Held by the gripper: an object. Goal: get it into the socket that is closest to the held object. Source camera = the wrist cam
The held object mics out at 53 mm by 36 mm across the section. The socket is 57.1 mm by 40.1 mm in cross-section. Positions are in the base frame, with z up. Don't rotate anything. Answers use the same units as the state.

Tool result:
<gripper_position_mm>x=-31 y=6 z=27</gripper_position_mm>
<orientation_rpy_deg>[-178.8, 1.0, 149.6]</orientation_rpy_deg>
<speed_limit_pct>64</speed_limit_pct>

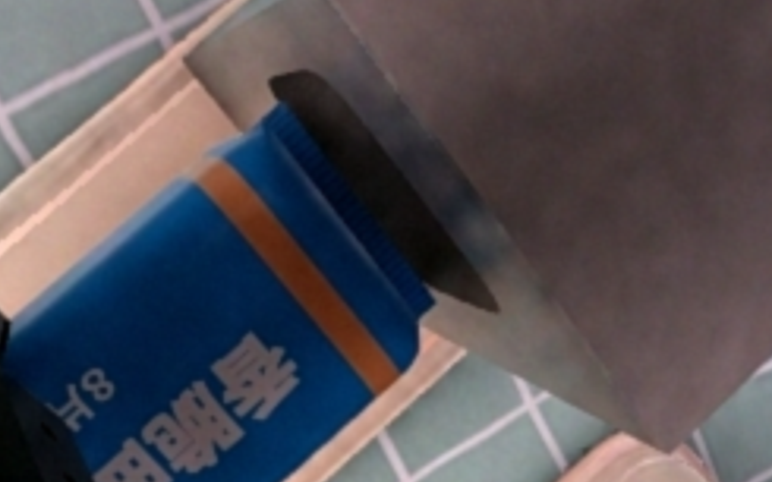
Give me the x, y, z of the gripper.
x=-31 y=6 z=27

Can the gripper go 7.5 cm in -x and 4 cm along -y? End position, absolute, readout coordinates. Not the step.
x=-106 y=-34 z=27
